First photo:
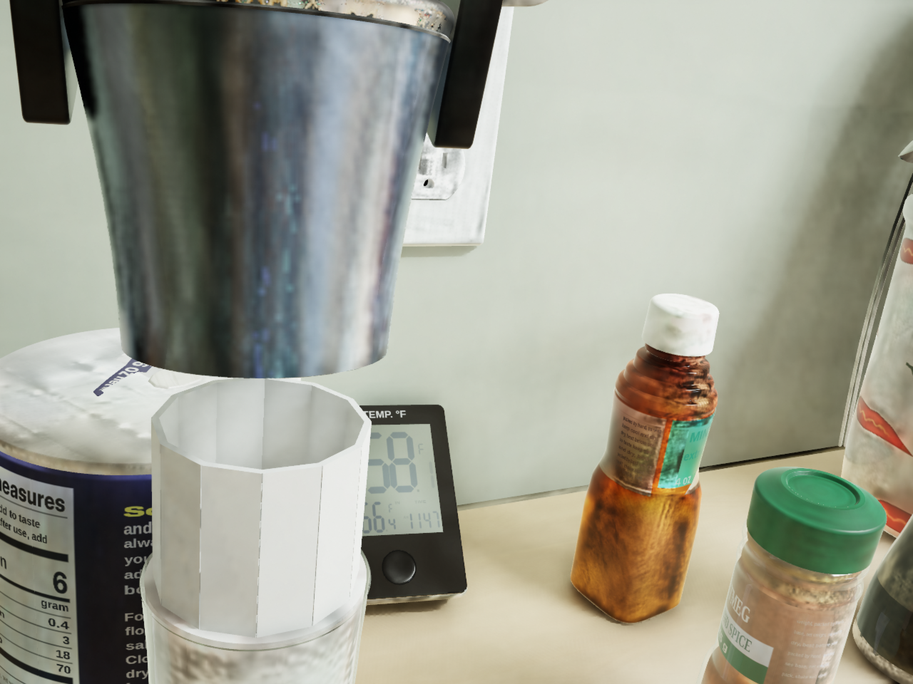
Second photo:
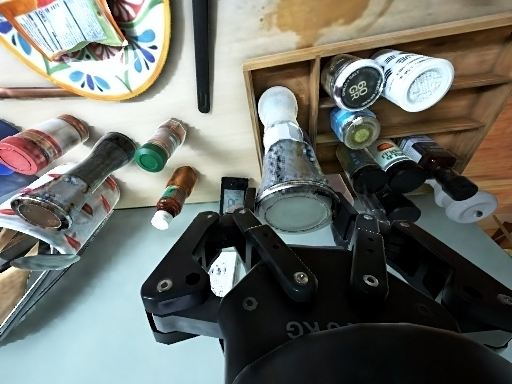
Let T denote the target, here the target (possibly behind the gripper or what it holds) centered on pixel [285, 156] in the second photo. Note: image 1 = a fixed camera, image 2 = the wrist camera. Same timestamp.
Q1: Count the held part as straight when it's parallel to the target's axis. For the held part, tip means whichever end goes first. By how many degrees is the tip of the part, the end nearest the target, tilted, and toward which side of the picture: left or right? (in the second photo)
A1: 2° to the right
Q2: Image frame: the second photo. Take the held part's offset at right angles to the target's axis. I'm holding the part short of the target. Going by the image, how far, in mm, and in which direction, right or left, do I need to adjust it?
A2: 3.1 mm, left
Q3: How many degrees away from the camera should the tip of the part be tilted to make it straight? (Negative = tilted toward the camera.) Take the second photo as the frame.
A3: 9°
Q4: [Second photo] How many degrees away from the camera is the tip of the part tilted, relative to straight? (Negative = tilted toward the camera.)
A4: -9°
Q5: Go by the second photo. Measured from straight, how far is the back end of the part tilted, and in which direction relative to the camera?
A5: 9°, away from the camera
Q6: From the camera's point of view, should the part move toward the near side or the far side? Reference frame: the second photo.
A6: Toward the far side.
